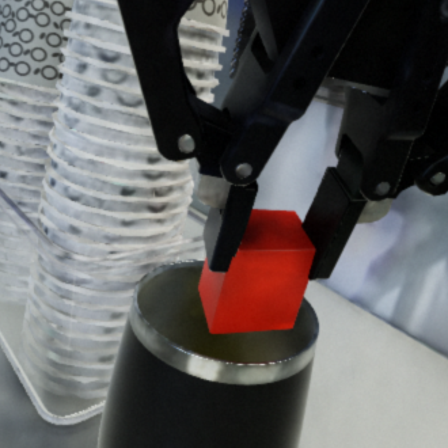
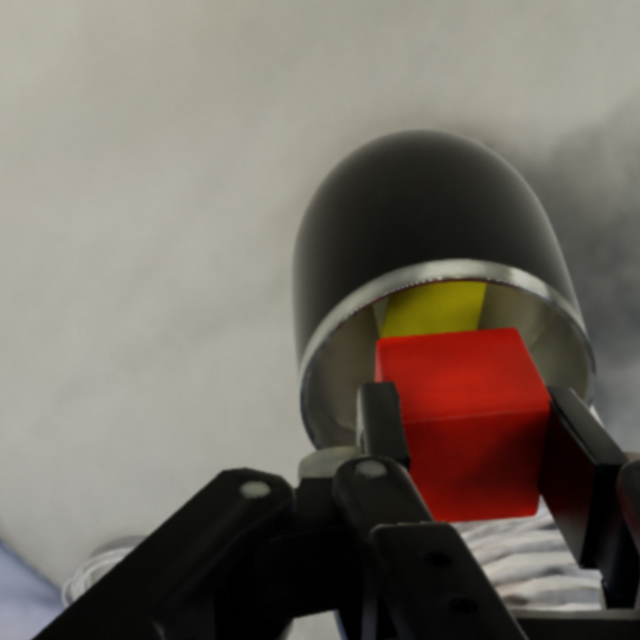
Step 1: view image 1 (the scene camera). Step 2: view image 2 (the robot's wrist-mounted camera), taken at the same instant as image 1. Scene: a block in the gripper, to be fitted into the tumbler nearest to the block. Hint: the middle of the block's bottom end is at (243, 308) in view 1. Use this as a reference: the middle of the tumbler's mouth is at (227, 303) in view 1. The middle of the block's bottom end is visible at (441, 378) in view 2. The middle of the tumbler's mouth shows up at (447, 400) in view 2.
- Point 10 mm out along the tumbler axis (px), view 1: (231, 282)
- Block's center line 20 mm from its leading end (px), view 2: (452, 428)
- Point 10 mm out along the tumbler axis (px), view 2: (452, 425)
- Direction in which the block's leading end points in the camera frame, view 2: [-0.01, -0.53, 0.85]
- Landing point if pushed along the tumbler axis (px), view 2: (439, 367)
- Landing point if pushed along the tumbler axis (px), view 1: (241, 319)
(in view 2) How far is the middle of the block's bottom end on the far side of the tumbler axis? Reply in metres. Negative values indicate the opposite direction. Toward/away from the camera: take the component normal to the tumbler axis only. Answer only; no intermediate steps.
-0.0116
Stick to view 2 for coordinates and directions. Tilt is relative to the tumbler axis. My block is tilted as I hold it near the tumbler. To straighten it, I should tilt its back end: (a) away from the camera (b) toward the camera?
a
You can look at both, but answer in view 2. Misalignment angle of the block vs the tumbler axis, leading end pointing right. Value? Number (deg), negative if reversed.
-1
